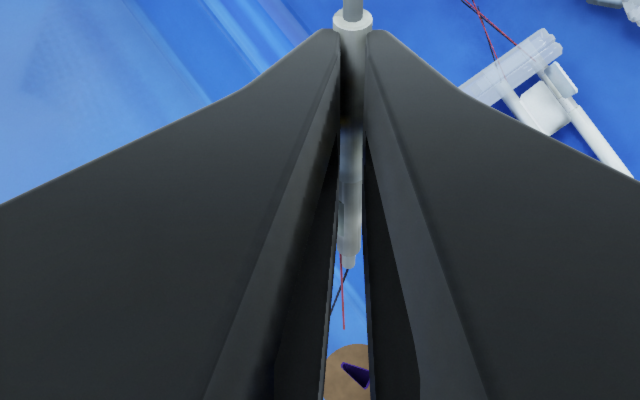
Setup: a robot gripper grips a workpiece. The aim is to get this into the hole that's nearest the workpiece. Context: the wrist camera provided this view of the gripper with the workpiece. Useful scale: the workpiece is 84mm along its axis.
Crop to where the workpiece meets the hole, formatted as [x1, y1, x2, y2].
[240, 220, 420, 400]
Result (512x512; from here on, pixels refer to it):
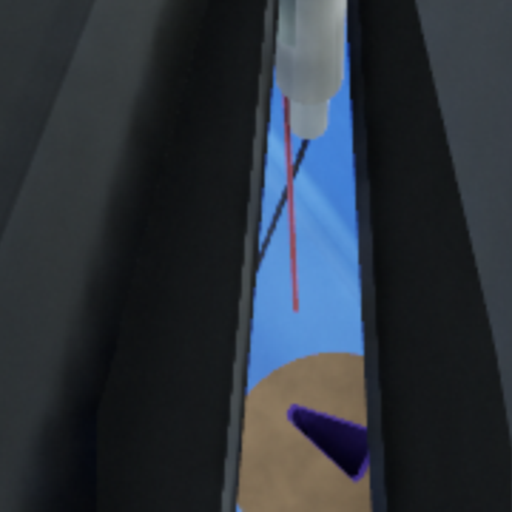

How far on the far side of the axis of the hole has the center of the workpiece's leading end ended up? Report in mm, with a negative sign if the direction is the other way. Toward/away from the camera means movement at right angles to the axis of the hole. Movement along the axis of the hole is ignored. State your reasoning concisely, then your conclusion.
Leading end at x=272, y=301, hole at x=324, y=442
Gap along the axis ≈ 9.8 mm
Pushed straight in, it lands at x=300, y=368
Its miss has a component of 77.6 px farther from the camera
Scale that way ≈ 11.2 px/mm
Offset = 77.6 / 11.2 = 6.9 mm
Final answer: 6.9

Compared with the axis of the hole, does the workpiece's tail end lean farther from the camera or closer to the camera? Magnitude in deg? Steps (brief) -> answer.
Leading end at x=272, y=301
20 mm back along its center line: x=271, y=152
If it were straight, that would be at x=204, y=143
The difference has a component of 29.6 px closer to the camera
At about 11.39 px/mm, that's 29.6 / 11.39 = 2.6 mm
Its tail end leans asin(2.6 / 20) = 7° that way, so its leading end points farther from the camera
Final answer: closer, 7°

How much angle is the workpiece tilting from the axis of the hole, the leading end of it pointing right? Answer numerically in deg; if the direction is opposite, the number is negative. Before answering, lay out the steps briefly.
Leading end at x=272, y=301
20 mm back along its center line: x=271, y=152
If it were straight, that would be at x=204, y=143
The difference has a component of 57.2 px right
At about 14.73 px/mm, that's 57.2 / 14.73 = 3.9 mm
Its tail end leans asin(3.9 / 20) = 11° that way, so its leading end points left
Final answer: -11
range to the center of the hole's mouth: 15.5 cm
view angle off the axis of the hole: 31°
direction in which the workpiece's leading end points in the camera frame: [0.02, 0.64, 0.77]
